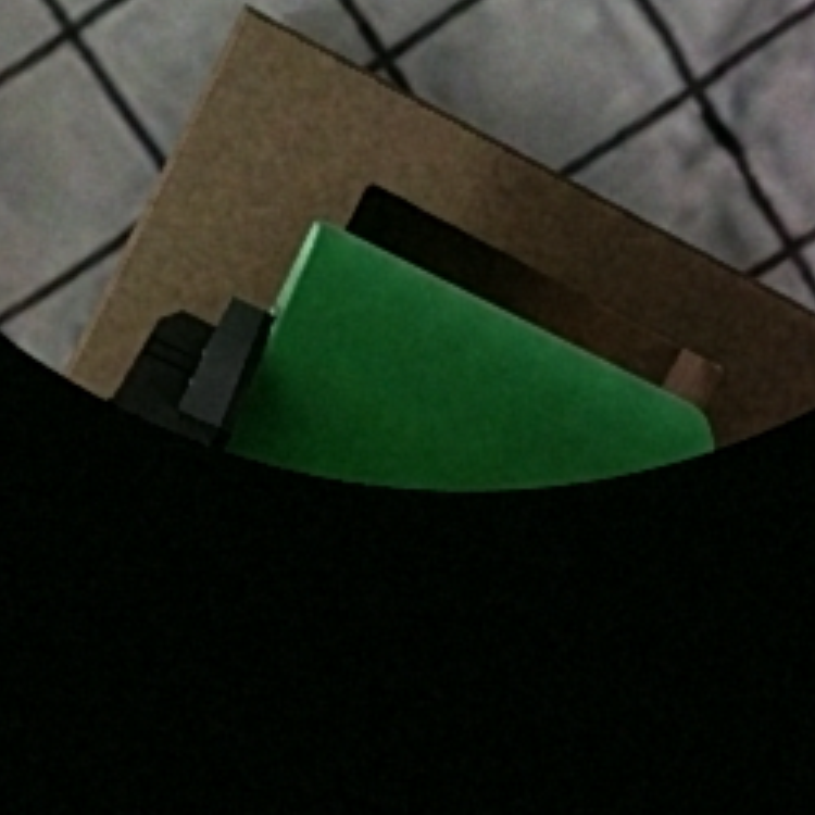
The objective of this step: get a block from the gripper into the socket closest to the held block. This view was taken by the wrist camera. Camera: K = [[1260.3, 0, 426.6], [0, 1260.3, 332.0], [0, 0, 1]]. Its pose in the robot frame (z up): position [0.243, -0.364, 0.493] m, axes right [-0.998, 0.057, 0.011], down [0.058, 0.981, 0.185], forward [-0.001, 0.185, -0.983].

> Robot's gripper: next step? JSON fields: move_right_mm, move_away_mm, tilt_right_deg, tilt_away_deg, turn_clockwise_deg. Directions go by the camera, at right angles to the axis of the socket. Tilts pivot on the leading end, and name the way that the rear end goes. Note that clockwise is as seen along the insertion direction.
{"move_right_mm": 7.9, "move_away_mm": -1.0, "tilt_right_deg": -6, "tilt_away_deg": 4, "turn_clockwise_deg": 1}
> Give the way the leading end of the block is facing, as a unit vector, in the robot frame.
[0.11, 0.06, -0.99]
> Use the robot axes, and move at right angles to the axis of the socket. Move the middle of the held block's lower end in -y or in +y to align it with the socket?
-y
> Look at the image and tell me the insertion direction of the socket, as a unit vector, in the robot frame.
[0.00, 0.00, -1.00]
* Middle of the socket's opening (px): (454,450)
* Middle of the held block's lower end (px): (407,481)
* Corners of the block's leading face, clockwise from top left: (317,217), (665,390), (491,729), (140,576)
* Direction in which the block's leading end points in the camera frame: [-0.12, -0.11, 0.99]
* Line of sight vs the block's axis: 15°
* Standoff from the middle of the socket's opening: 12.8 mm
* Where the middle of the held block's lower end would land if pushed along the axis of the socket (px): (407,459)
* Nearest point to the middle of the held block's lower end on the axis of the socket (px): (456,473)
